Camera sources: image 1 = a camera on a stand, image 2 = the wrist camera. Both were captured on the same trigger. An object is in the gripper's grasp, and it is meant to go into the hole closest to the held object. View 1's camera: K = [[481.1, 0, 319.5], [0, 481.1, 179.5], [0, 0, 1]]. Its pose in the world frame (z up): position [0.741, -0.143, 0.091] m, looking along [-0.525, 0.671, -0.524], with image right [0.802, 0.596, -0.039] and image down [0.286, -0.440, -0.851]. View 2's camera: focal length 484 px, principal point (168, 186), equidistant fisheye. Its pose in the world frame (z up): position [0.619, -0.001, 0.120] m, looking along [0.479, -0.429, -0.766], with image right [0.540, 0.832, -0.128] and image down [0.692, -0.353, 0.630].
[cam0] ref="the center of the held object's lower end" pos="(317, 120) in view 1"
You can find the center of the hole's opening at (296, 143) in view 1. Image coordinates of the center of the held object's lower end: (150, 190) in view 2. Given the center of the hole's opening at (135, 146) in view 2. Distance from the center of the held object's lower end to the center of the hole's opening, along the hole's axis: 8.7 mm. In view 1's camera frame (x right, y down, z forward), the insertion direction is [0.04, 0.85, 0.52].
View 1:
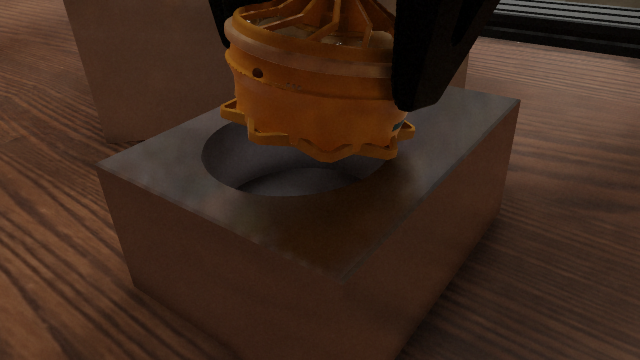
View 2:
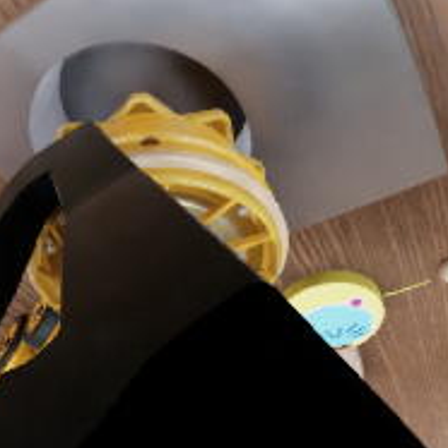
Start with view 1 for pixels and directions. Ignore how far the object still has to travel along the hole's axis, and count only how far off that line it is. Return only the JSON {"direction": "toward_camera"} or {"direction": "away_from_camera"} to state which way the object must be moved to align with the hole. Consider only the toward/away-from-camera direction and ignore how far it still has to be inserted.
{"direction": "away_from_camera"}
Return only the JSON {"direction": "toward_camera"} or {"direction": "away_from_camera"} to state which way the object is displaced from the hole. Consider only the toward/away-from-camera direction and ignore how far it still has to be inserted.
{"direction": "toward_camera"}
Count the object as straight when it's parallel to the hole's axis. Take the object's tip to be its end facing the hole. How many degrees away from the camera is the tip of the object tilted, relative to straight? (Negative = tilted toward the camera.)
-2°
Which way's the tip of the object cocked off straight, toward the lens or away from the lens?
Toward
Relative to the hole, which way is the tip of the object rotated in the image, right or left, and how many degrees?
Left, 11 degrees
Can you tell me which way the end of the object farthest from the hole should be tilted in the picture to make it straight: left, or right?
Left
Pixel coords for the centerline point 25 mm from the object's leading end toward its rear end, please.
(332, 24)
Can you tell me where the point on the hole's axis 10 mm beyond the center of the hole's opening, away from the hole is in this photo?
(293, 110)
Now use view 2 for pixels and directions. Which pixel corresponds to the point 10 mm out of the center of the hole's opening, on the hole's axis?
(127, 172)
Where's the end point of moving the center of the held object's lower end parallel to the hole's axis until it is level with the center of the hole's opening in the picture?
(156, 167)
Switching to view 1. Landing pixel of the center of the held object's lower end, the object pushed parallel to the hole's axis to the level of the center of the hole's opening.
(319, 149)
